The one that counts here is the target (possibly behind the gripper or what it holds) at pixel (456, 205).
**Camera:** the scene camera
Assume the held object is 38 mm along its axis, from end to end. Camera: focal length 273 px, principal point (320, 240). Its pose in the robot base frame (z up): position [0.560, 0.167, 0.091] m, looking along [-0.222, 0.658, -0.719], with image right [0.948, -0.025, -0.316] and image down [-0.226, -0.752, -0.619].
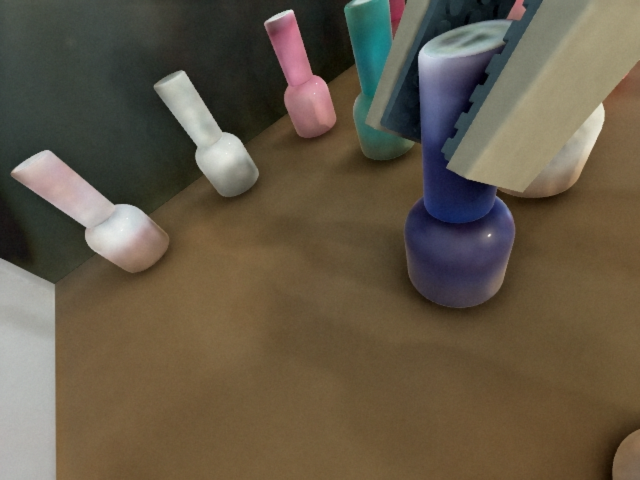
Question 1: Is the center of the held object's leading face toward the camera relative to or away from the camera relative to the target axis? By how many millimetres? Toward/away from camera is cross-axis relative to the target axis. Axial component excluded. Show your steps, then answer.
Leading end at (457, 201), target at (456, 205)
Gap along the axis ≈ 0.9 mm
Pushed straight on, it lands at (457, 204)
Its miss has a component of 1.5 px away from the camera
Scale that way ≈ 2.67 px/mm
Offset = 1.5 / 2.67 = 0.6 mm
So: away, 0.6 mm
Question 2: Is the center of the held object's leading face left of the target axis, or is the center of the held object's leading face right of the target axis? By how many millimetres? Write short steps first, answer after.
Leading end at (457, 201), target at (456, 205)
Gap along the axis ≈ 0.9 mm
Pushed straight on, it lands at (457, 204)
Its miss has a component of 0.4 px right
Scale that way ≈ 4.16 px/mm
Offset = 0.4 / 4.16 = 0.1 mm
So: right, 0.1 mm
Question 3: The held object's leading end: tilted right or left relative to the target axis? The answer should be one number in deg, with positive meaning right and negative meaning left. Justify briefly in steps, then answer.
Leading end at (457, 201)
30 mm back along its center line: (466, 84)
If it were straight, that would be at (464, 86)
The difference has a component of 2.1 px right
At about 6.11 px/mm, that's 2.1 / 6.11 = 0.3 mm
Its upper end leans asin(0.3 / 30) = 1° that way, so its leading end points left
So: -1
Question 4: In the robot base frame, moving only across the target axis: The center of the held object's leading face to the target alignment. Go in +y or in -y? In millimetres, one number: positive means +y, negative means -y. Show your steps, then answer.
Move right ≈ -0.1 mm, along [0.93, -0.36, 0.00]
Move away from the camera ≈ -0.6 mm, along [0.36, 0.93, 0.00]
y: -0.1 × -0.36 + -0.6 × 0.93 = -0.5 mm
So: -0.5
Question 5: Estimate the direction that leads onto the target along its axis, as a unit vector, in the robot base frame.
[0.00, 0.00, -1.00]
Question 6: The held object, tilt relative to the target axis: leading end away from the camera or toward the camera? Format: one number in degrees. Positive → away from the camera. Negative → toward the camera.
-1
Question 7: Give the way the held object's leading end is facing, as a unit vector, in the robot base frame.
[-0.02, -0.01, -1.00]
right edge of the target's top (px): (496, 205)
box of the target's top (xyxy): [420, 183, 496, 231]
